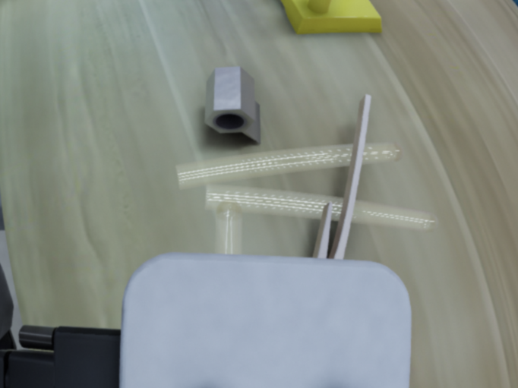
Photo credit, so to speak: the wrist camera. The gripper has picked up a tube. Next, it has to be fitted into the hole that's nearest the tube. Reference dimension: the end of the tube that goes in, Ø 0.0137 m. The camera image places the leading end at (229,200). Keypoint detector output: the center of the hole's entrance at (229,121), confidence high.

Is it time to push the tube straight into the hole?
No. Tilt the tube's tail end 6° further from the camera, pivoting on its leading end. Move the tube 2.2 mm nearer to the camera. Then slide it straight in.

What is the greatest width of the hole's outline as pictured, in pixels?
28 px

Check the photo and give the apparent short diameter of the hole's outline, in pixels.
15 px

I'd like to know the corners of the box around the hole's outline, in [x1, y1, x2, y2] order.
[215, 114, 243, 129]

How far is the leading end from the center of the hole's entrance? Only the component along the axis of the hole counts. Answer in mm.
48.3 mm
